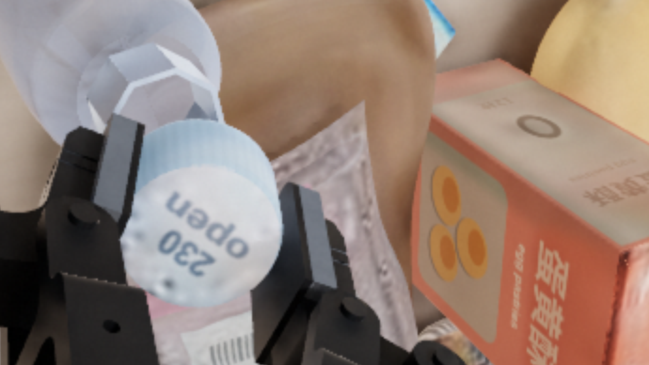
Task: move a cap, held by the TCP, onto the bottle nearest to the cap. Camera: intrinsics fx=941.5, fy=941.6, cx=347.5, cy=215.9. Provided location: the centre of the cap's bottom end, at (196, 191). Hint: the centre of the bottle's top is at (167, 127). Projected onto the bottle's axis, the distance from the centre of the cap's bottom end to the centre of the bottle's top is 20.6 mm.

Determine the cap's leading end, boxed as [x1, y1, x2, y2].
[115, 117, 275, 260]
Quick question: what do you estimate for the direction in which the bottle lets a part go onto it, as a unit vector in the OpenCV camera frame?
[-0.45, -0.45, 0.77]
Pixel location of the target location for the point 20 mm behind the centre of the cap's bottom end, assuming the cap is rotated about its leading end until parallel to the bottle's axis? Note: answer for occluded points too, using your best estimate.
(229, 234)
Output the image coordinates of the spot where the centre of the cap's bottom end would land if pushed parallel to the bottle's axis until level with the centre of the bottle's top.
(167, 153)
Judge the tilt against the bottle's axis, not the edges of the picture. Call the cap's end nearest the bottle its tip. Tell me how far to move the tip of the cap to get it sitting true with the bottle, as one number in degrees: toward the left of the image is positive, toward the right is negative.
17°
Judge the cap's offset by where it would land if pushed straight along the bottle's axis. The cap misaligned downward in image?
Yes
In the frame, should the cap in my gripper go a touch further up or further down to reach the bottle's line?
up
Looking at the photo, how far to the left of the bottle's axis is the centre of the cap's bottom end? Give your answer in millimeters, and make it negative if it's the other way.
0.7
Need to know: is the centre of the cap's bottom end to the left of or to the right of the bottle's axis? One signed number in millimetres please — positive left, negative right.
0.7
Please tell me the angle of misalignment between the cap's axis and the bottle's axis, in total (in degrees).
17°
